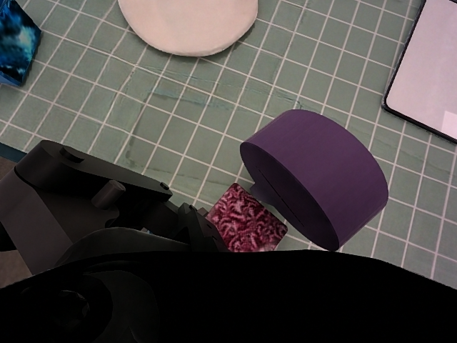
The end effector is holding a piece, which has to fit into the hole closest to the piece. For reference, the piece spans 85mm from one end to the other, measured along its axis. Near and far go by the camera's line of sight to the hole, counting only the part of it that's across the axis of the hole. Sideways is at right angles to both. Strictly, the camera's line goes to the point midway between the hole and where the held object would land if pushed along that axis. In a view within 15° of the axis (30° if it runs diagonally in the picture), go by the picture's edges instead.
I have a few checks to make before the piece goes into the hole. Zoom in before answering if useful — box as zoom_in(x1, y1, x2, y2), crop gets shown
zoom_in(210, 150, 340, 280)
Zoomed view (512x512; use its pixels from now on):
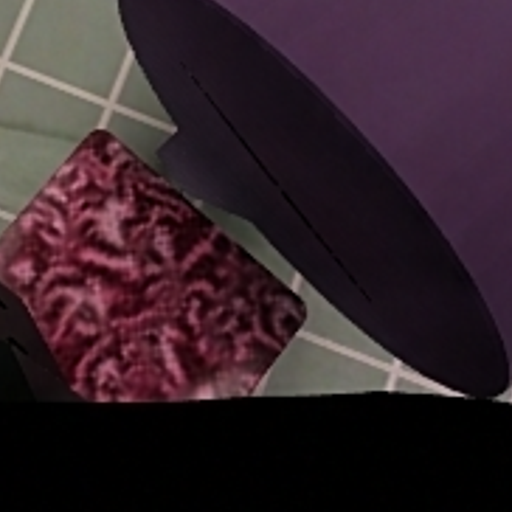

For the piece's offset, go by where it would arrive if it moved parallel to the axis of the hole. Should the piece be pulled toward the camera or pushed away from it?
pulled

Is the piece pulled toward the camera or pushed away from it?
pushed

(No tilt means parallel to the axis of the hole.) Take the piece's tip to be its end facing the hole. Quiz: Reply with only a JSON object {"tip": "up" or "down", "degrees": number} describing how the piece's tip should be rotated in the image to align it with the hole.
{"tip": "down", "degrees": 11}

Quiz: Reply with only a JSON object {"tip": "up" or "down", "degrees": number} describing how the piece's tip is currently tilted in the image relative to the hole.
{"tip": "up", "degrees": 11}

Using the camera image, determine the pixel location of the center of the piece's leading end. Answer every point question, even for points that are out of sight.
(204, 214)

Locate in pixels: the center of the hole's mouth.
(271, 178)

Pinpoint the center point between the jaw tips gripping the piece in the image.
(65, 386)

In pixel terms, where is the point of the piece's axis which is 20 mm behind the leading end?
(140, 292)

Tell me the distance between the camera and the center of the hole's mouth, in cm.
13.1 cm

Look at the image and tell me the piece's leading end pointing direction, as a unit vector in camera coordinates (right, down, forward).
[0.65, -0.75, 0.12]

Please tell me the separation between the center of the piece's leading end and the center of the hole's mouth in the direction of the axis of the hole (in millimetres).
12

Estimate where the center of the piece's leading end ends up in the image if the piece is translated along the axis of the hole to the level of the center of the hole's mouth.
(248, 178)

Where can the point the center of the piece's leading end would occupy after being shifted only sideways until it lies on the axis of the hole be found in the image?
(222, 218)

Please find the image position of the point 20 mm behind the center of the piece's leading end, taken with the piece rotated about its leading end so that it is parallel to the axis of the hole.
(126, 277)
